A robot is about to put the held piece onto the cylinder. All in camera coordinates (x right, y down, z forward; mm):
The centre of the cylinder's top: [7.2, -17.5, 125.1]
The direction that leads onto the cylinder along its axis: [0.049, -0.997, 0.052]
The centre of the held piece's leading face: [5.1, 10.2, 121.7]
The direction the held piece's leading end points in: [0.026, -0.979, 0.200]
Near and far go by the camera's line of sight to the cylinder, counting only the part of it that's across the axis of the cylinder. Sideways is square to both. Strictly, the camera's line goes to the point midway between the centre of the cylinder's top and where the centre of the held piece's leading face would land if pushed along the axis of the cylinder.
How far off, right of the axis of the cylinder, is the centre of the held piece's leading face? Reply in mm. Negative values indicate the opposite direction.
-0.6
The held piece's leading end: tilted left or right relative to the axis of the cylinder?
Left
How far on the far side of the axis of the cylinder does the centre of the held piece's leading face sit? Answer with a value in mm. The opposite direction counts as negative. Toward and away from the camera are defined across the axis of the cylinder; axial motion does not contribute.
-2.0
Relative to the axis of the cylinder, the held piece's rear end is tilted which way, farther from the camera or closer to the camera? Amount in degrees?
Closer, 9°
